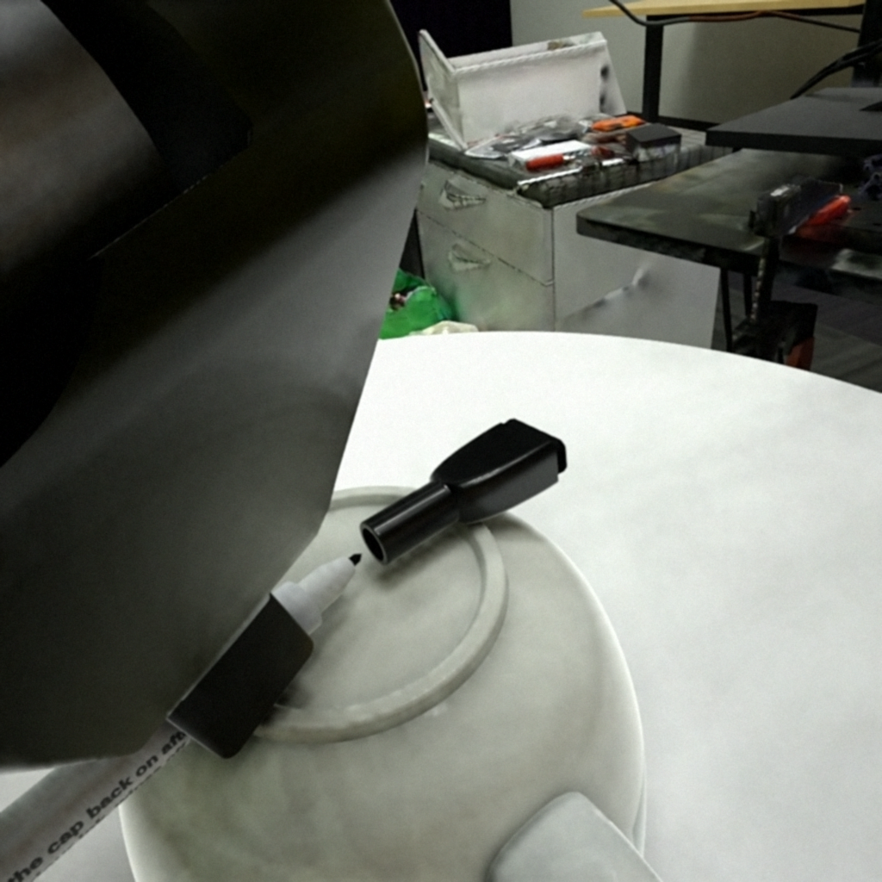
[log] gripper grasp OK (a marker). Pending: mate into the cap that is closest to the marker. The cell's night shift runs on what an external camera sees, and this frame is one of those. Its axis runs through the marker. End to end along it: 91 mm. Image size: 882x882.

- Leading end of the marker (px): (362, 553)
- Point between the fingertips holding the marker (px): (238, 673)
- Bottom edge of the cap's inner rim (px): (382, 560)
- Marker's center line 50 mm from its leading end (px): (133, 747)
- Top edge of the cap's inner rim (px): (363, 528)
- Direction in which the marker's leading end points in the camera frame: [0.61, -0.47, 0.64]
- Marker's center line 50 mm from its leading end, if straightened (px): (108, 708)
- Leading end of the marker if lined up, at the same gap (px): (361, 551)
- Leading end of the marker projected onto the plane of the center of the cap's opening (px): (373, 546)

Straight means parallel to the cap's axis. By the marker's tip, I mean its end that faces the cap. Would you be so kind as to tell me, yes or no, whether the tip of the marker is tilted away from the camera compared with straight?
Yes

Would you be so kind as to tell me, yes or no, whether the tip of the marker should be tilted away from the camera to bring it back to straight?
No

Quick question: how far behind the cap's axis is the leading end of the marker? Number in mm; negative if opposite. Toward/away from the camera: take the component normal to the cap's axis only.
0

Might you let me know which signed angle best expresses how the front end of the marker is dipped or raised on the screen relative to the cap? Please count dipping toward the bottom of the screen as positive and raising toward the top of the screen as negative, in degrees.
-8°

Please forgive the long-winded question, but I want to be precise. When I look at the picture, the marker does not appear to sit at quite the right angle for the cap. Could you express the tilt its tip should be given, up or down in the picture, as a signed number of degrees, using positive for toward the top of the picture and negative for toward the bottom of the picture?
-8°

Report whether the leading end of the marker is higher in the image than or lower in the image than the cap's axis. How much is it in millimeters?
0 mm

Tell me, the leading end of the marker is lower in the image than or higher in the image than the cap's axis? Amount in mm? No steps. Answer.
0 mm
